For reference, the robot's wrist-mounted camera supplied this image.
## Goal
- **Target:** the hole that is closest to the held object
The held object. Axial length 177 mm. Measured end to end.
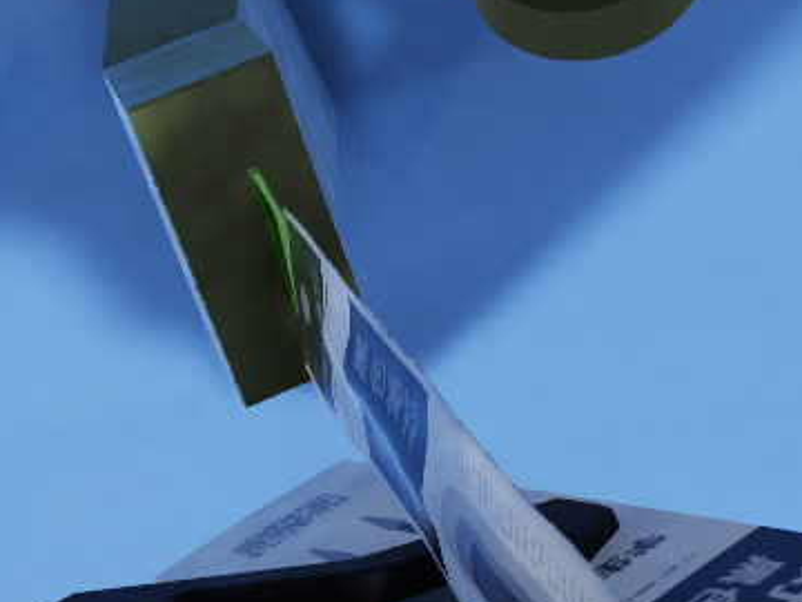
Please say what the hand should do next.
Tilt the held object's back end 3.0° down in the image, pivoting on its leading end. Move the held object 3.4 mm up in the image. Then slide it straight in.
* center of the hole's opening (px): (291, 256)
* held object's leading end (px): (295, 288)
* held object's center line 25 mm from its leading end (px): (332, 340)
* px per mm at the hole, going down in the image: 6.3
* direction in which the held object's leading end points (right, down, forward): [-0.24, -0.30, 0.92]
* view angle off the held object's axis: 20.0°
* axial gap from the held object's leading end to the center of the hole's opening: 5.1 mm
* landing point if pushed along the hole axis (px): (287, 277)
